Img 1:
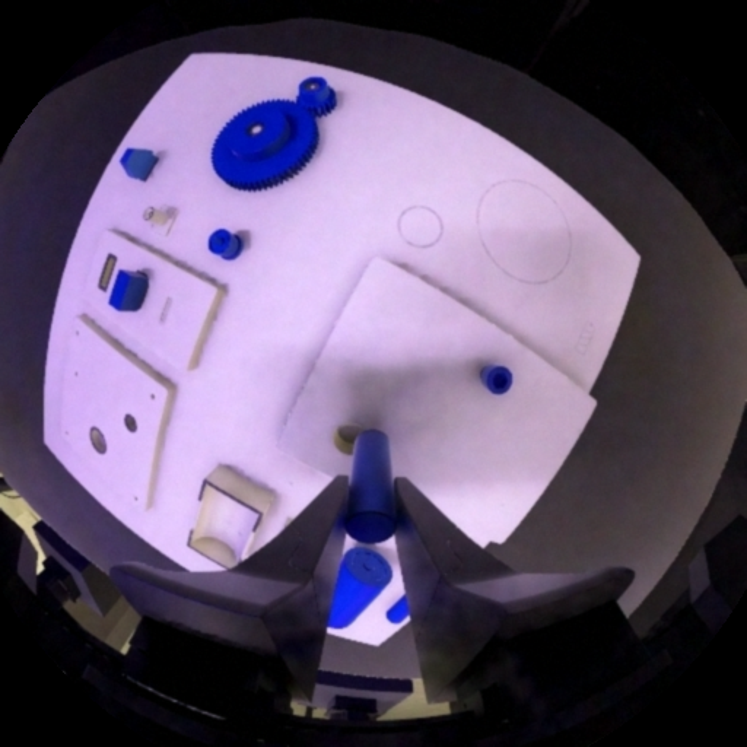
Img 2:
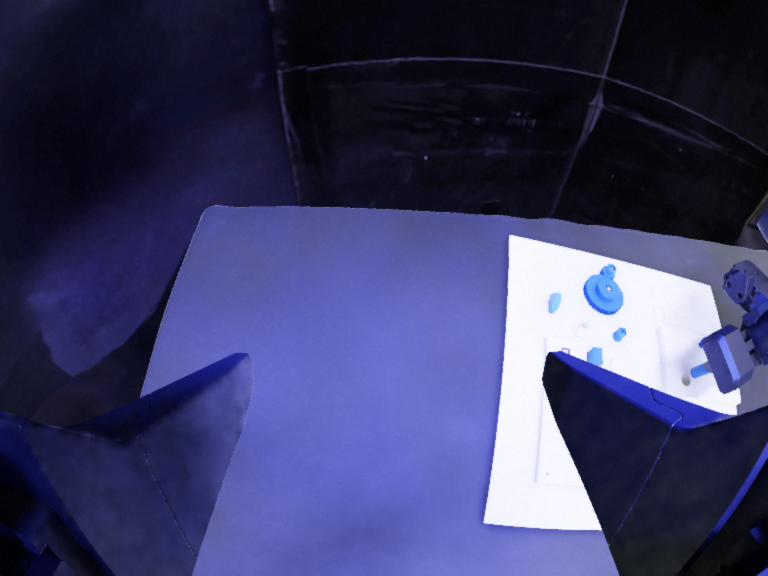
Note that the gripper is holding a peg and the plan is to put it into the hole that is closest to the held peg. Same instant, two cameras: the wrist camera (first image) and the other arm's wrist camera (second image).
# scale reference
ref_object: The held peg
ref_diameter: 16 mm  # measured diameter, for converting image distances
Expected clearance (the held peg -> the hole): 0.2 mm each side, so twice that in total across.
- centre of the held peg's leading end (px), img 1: [372, 444]
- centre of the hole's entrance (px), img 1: [350, 439]
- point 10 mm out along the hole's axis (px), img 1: [349, 447]
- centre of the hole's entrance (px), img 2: [685, 380]
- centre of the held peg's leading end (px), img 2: [694, 372]
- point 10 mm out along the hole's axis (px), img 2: [690, 377]
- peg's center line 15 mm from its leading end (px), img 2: [701, 369]
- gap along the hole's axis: 10 mm
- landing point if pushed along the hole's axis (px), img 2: [689, 376]
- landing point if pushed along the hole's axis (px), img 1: [372, 435]
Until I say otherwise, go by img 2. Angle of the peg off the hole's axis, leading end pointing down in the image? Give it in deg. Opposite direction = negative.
-10
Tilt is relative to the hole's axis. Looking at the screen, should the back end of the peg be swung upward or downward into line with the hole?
upward
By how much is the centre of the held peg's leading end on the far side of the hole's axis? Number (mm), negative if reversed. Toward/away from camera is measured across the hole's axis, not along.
11
